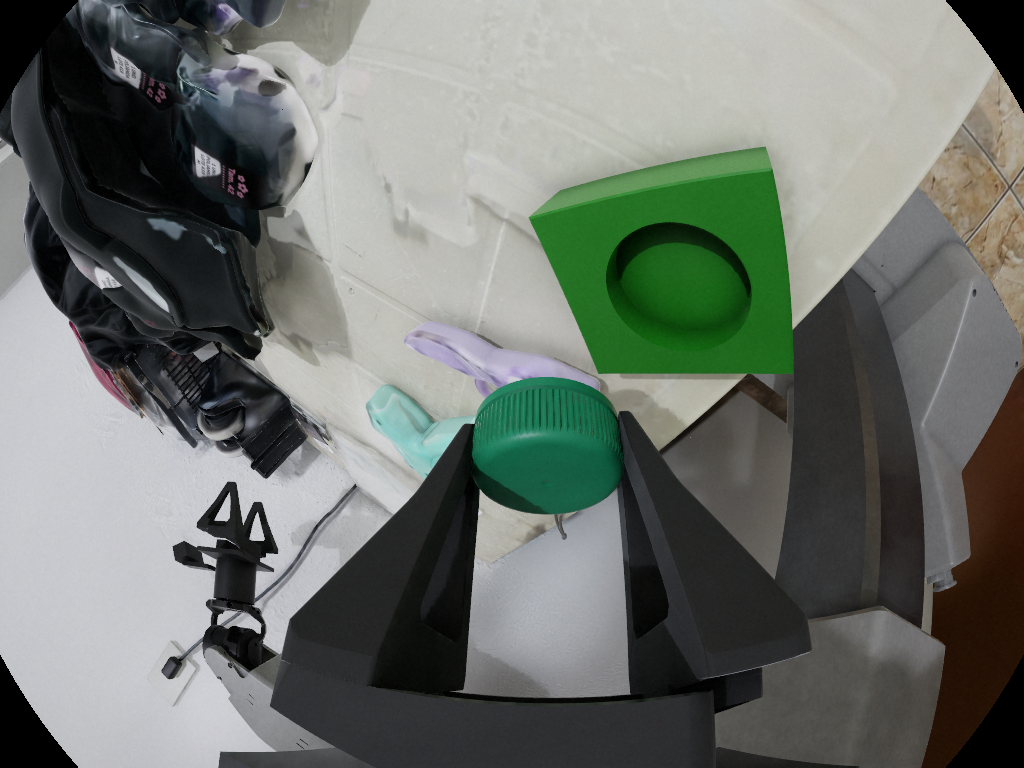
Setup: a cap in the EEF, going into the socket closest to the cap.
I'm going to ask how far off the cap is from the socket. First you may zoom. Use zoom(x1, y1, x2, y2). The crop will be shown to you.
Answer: zoom(390, 150, 790, 550)
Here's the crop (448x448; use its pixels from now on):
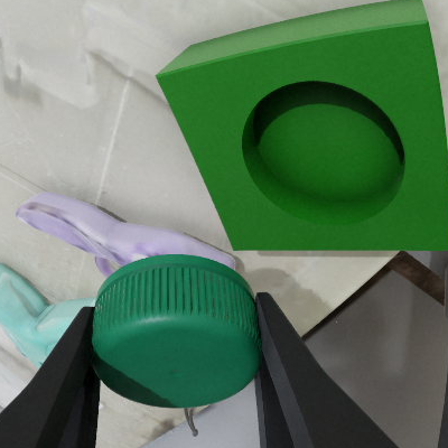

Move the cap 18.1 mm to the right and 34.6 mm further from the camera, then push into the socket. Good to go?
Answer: No. That move goes the wrong way. Swing the cap's rear end 23 degrees to the left and 10 degrees further from the camera, pivoting on its leading end. Shift the cap 18.1 mm to the right and 34.6 mm nearer to the camera. Then slide it straight in.
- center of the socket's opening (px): [321, 159]
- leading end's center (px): [175, 312]
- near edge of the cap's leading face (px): [191, 255]
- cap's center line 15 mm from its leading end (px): [174, 359]
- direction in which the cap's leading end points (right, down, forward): [0.06, -0.70, 0.71]
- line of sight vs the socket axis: 33 degrees
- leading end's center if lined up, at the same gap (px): [284, 267]
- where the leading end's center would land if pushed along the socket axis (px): [228, 216]
